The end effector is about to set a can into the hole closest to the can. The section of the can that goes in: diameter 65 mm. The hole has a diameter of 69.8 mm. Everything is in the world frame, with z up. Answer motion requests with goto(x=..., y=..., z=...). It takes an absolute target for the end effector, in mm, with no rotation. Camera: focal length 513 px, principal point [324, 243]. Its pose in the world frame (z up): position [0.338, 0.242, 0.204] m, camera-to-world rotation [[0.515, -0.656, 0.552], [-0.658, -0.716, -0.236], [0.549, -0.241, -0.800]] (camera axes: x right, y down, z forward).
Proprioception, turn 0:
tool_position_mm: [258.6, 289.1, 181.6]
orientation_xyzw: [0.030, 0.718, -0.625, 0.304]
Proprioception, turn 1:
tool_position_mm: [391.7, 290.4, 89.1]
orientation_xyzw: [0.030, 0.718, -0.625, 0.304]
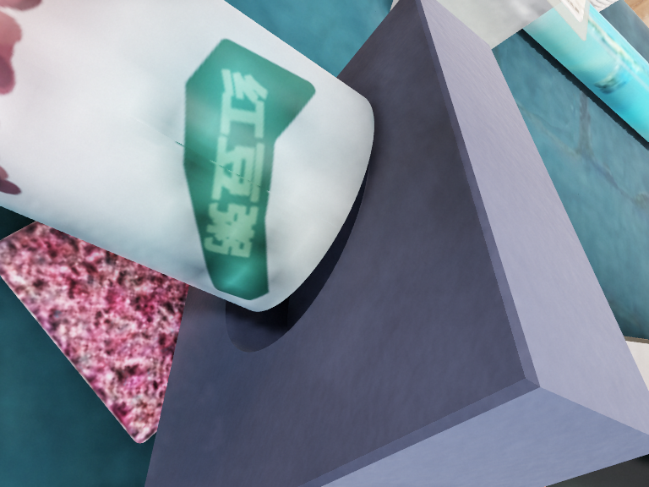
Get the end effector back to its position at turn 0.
goto(x=258.6, y=289.1, z=181.6)
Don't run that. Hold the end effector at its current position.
goto(x=391.7, y=290.4, z=89.1)
